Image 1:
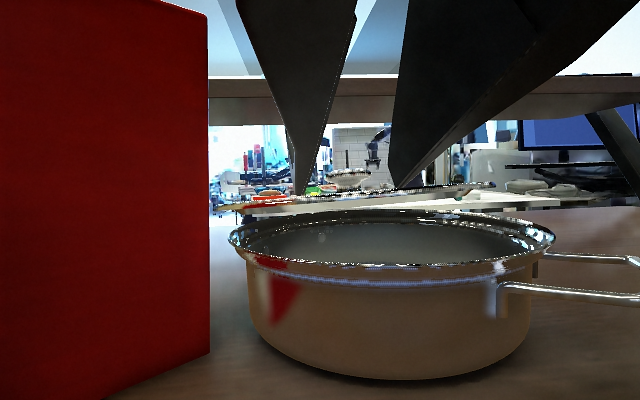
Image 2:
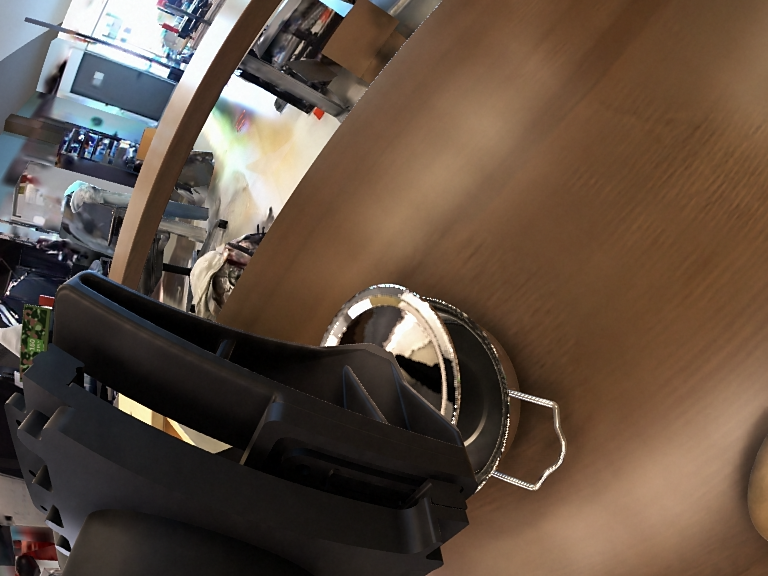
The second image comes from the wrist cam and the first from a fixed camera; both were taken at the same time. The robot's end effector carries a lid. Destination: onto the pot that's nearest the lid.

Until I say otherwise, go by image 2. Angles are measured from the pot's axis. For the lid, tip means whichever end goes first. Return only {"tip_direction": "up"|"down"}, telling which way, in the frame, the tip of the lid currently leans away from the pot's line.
{"tip_direction": "down"}

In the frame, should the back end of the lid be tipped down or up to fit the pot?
down

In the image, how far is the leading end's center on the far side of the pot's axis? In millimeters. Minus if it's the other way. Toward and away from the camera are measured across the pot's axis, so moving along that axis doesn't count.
+12.6

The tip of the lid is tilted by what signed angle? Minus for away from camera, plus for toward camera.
+4°
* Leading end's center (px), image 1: (349, 204)
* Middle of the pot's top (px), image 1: (378, 225)
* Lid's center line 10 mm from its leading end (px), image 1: (347, 178)
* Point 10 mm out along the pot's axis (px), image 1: (377, 196)
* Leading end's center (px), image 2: (375, 390)
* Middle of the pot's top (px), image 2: (406, 406)
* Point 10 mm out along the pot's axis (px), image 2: (391, 408)
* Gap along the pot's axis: 6.2 mm
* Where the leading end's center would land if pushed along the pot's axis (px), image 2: (384, 389)
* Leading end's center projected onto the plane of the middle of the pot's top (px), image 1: (350, 220)
